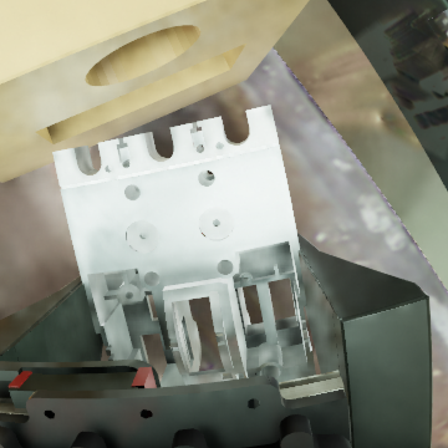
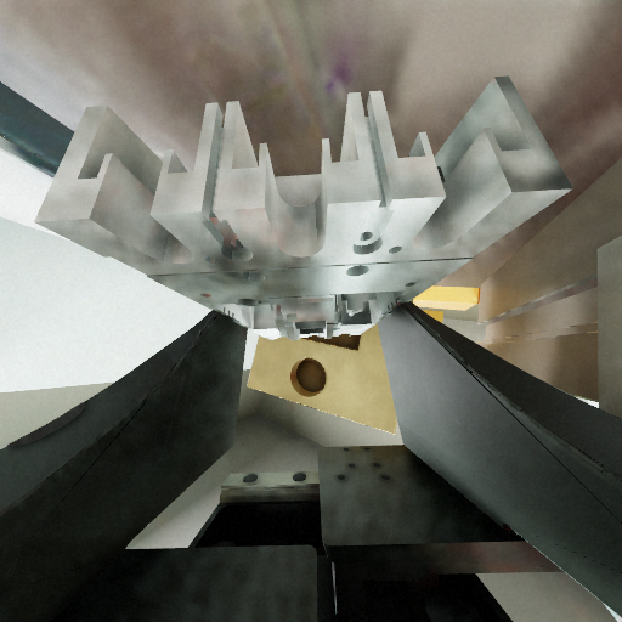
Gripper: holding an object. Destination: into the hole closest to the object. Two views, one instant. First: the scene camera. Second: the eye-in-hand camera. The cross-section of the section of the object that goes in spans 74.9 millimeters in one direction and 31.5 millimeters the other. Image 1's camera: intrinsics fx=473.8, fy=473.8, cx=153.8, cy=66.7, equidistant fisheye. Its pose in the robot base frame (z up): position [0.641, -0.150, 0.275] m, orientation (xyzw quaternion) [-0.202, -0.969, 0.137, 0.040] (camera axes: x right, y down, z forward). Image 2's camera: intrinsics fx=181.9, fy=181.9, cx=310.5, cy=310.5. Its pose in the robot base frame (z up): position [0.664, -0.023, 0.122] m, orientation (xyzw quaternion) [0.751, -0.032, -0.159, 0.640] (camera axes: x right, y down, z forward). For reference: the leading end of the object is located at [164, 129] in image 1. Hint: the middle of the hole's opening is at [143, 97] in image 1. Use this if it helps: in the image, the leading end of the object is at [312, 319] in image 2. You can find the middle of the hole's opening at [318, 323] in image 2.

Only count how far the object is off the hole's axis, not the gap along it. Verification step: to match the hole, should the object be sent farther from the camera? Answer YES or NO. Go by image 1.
NO
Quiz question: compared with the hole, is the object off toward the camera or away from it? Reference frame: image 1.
Away from it
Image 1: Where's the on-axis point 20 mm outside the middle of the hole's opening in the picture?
[166, 148]
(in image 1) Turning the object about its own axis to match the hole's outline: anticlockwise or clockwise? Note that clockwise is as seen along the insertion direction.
Clockwise
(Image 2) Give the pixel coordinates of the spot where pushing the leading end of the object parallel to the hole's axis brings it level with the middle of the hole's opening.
[316, 321]
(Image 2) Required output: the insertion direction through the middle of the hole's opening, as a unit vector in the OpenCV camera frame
[0.25, 0.18, 0.95]
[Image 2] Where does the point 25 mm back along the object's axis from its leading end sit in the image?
[311, 310]
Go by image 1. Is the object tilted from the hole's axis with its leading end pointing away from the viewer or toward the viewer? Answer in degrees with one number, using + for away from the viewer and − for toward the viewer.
-7
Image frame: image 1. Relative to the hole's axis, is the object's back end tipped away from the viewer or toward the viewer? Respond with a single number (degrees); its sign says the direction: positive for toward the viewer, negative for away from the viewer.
-7
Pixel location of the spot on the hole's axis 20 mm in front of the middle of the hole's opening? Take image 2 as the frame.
[313, 321]
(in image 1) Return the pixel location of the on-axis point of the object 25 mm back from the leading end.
[179, 197]
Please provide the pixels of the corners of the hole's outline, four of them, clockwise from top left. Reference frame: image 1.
[34, 131], [247, 42], [230, 69], [53, 144]
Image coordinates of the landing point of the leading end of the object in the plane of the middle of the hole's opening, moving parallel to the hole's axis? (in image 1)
[150, 96]
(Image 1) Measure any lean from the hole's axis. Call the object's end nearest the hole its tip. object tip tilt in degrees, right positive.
12
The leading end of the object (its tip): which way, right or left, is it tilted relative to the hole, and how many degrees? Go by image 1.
Right, 12°
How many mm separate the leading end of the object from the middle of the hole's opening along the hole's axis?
13.1 mm
